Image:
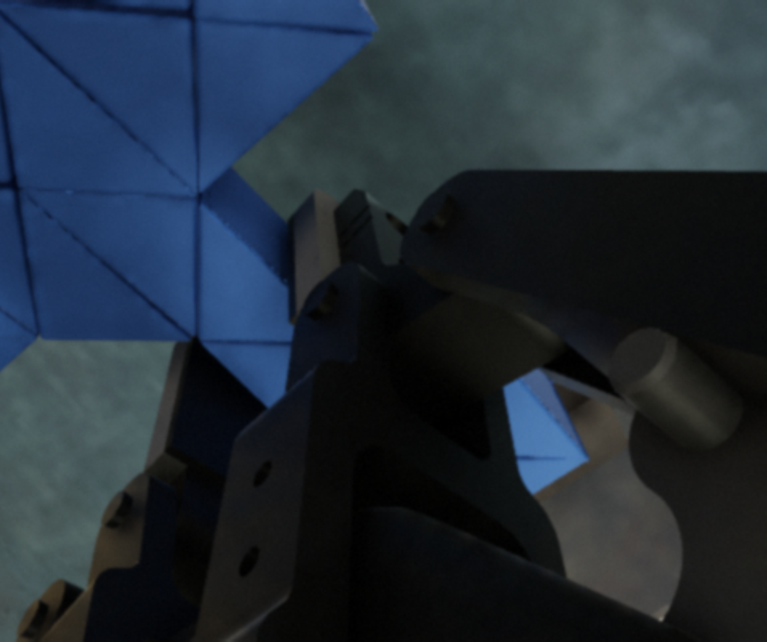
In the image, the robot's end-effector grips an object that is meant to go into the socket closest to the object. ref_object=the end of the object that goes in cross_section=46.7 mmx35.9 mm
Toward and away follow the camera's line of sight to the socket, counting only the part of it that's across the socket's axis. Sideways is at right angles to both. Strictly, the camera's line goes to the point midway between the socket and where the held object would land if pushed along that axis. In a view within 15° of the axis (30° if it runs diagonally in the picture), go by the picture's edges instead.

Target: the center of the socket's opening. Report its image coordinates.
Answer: (525, 417)
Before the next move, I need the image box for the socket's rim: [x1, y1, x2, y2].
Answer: [445, 311, 630, 539]
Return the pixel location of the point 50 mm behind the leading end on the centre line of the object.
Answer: (337, 278)
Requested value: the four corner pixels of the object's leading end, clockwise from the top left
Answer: (416, 400), (526, 321), (595, 459), (456, 550)
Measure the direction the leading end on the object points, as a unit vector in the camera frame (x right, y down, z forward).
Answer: [0.64, 0.60, 0.48]
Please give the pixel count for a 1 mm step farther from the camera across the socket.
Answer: 2.7
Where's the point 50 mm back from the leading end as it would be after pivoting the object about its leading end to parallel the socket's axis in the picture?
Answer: (332, 283)
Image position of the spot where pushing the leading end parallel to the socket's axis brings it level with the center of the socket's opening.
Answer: (553, 478)
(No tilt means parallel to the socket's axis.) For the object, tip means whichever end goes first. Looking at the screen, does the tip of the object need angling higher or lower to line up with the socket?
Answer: Higher
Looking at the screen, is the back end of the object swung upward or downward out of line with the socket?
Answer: upward
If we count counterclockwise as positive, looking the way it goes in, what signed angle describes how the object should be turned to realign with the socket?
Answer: -3°
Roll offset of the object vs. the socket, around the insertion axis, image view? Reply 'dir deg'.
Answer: ccw 3
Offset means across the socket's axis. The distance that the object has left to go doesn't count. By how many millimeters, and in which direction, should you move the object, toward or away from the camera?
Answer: 20.7 mm away from the camera
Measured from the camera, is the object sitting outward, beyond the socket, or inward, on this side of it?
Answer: Inward
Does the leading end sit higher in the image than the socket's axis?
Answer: No
